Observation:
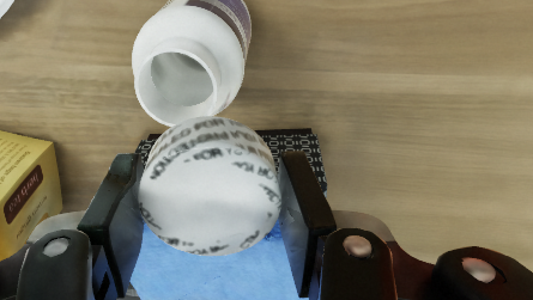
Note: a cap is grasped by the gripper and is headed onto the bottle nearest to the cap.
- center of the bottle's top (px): (175, 90)
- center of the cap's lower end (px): (211, 171)
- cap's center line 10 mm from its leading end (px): (211, 191)
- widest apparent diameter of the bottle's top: 86 px
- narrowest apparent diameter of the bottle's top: 76 px
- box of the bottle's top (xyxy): [134, 47, 217, 128]
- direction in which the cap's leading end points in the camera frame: [0.02, -0.60, 0.80]
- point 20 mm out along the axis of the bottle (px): (161, 116)
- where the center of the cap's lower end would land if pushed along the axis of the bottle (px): (224, 118)
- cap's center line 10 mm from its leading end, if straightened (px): (206, 191)
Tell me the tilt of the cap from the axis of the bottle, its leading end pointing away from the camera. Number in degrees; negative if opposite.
+4
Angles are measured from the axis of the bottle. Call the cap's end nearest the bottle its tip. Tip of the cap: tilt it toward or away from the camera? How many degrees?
Toward, 4°
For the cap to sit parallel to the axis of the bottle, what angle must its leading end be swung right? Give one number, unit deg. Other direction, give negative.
+7
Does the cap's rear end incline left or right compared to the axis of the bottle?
right
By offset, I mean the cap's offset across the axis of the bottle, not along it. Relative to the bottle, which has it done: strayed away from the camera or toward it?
away
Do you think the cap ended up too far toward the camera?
No
